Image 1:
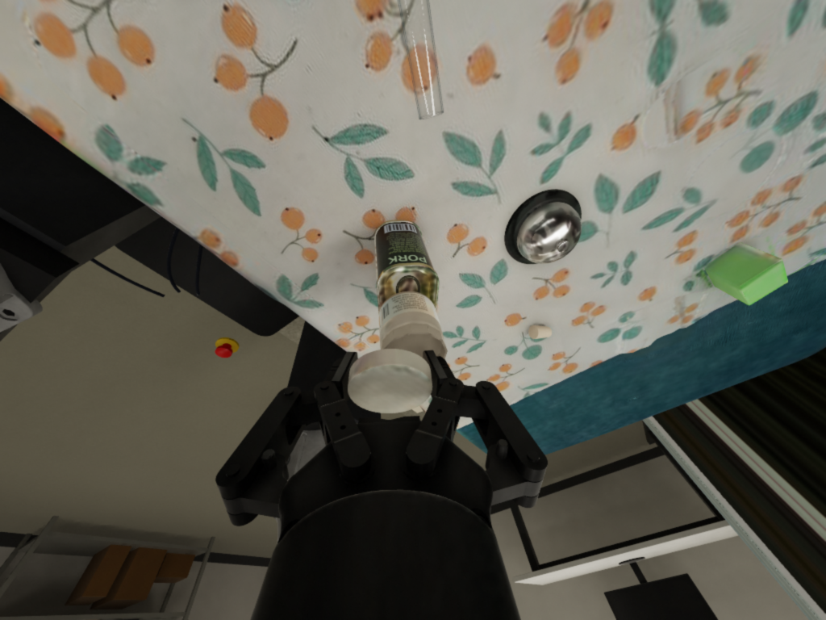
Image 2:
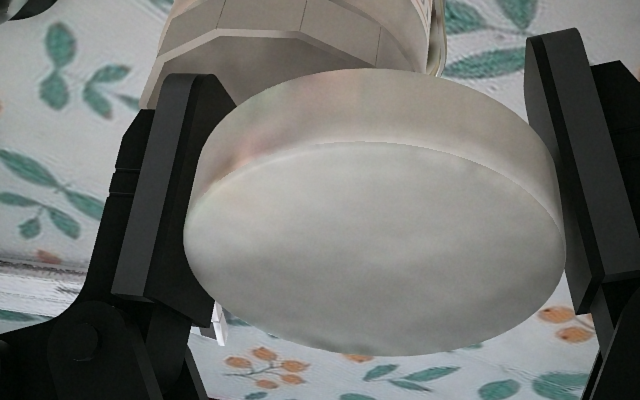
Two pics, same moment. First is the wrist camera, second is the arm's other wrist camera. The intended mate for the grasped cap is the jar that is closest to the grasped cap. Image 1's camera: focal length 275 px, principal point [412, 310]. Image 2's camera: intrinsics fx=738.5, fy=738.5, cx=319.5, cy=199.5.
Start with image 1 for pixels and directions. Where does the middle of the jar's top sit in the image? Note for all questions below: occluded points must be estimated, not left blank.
[414, 356]
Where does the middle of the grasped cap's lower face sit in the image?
[390, 375]
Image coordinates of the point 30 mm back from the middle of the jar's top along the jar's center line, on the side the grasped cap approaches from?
[420, 391]
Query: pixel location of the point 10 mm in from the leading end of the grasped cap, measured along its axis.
[390, 388]
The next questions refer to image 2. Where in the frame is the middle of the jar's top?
[277, 136]
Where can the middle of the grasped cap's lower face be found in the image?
[373, 202]
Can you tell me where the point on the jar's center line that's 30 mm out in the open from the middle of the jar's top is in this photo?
[242, 287]
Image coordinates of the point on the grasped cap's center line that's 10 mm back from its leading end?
[370, 255]
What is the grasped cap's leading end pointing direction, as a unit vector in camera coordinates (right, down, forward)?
[0.09, -0.78, 0.62]
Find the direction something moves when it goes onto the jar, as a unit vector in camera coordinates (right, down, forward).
[0.14, -0.80, 0.58]
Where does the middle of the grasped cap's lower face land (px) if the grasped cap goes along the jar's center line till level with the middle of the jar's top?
[382, 130]
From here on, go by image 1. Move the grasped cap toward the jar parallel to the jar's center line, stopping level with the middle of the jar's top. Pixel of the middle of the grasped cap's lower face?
[389, 358]
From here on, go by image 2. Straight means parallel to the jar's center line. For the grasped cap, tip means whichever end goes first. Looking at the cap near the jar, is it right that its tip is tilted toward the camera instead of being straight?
No
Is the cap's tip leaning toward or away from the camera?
It's leaning away from the camera.
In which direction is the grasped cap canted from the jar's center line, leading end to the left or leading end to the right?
left
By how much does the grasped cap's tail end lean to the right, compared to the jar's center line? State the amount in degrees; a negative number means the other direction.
3
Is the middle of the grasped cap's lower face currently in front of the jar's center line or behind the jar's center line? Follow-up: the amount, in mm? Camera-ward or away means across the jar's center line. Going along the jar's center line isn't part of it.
6 mm in front
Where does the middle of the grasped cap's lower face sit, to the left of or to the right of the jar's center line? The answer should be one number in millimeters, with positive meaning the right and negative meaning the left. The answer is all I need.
17
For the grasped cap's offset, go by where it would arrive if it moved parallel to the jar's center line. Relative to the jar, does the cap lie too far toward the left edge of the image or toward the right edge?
It lies too far toward the right edge.
